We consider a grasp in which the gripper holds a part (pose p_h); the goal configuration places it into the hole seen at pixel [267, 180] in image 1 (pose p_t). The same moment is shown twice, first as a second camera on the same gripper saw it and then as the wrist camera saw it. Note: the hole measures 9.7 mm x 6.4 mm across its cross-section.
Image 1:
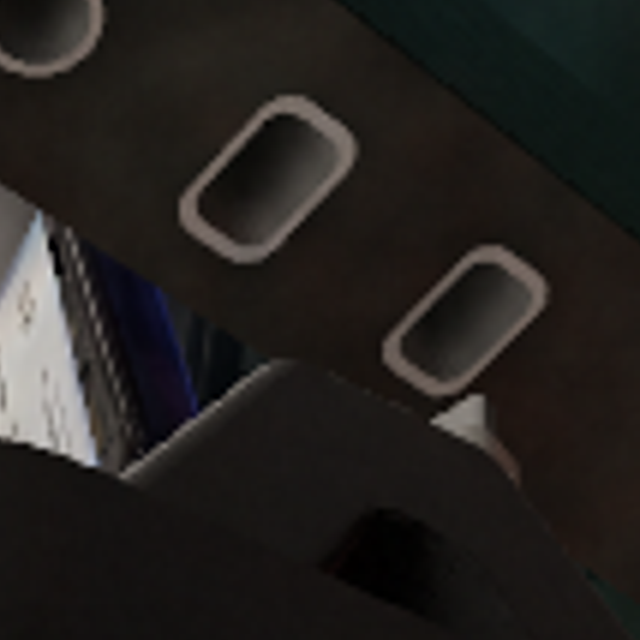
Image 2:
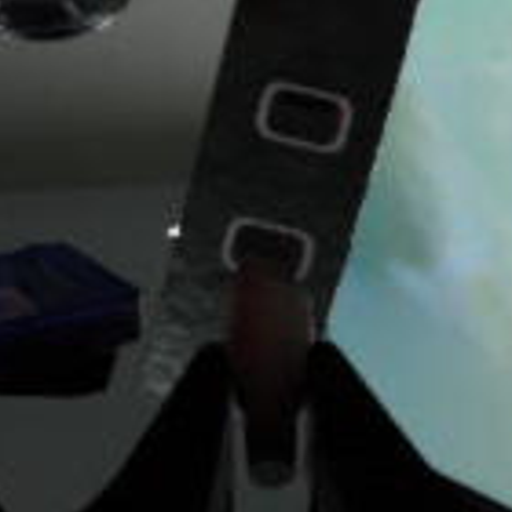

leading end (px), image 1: (443, 424)
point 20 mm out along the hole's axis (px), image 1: (342, 346)
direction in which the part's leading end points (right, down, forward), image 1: [0.01, -0.58, 0.82]
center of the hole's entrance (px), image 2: (267, 250)
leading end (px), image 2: (266, 261)
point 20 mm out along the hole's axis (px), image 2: (254, 311)
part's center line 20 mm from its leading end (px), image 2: (269, 384)
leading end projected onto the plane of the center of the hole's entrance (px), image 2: (279, 199)
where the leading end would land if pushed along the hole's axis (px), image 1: (351, 236)

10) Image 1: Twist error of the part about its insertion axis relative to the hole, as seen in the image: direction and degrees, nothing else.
clockwise 10°

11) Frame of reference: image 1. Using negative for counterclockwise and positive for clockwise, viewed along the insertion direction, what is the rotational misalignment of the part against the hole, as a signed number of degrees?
+10°

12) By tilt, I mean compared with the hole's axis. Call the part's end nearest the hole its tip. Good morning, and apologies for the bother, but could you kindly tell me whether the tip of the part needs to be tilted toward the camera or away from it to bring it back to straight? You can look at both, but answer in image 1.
Toward

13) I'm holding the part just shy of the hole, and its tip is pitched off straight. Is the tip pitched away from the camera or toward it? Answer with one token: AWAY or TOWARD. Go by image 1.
AWAY

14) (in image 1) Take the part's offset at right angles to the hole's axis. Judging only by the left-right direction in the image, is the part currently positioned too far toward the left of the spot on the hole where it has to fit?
No

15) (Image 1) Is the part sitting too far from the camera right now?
Yes

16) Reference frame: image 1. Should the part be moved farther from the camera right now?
No

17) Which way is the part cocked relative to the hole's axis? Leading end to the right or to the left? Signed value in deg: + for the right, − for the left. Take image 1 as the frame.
14

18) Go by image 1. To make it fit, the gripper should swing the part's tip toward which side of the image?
Left

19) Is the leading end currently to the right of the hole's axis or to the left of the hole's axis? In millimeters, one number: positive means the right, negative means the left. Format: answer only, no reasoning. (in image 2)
0.2

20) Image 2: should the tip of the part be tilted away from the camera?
yes

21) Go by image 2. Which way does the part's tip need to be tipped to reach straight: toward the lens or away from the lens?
Away from the lens, by 15°.
